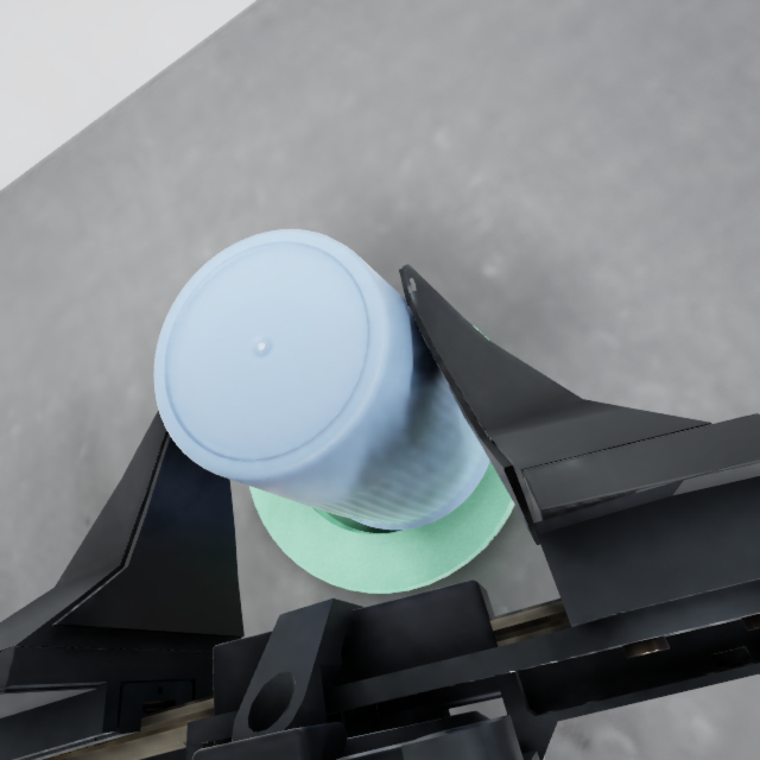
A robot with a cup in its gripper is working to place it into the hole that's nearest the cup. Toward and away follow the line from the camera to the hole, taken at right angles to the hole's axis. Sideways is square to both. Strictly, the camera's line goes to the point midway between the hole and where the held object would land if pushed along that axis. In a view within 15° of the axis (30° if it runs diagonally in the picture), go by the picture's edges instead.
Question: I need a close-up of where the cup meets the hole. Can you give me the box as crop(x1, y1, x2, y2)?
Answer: crop(150, 260, 570, 680)
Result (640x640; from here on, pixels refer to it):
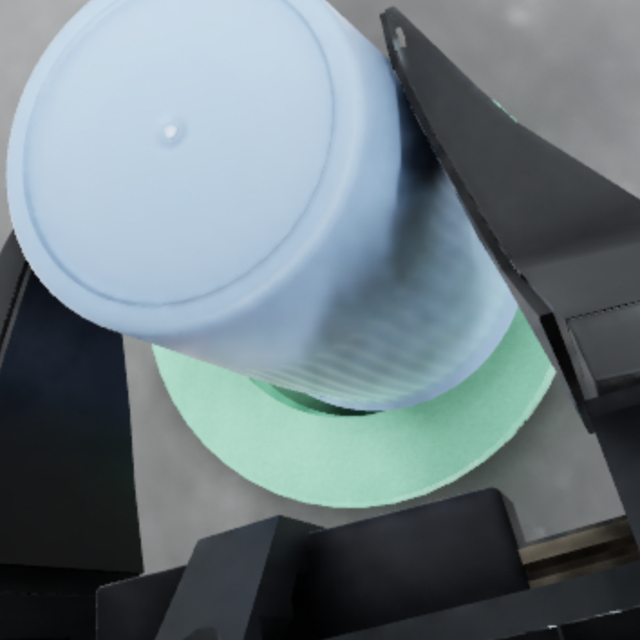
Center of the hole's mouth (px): [340, 264]
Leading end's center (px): [372, 252]
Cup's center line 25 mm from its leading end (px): [345, 236]
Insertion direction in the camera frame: [0.30, 0.26, 0.92]
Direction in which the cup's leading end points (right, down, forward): [0.30, 0.26, 0.92]
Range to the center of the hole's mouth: 21.6 cm
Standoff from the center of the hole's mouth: 11.0 mm
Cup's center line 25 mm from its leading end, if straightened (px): [345, 235]
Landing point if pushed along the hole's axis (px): [382, 259]

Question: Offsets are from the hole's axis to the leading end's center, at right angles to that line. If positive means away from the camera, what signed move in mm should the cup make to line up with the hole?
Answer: +10.8 mm

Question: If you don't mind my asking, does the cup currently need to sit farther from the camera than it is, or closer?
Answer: farther

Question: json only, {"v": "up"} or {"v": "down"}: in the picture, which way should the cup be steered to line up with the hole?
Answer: {"v": "down"}

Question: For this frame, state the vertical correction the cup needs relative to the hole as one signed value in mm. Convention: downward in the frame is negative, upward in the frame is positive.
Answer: -7.4 mm
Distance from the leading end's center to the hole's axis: 13.1 mm
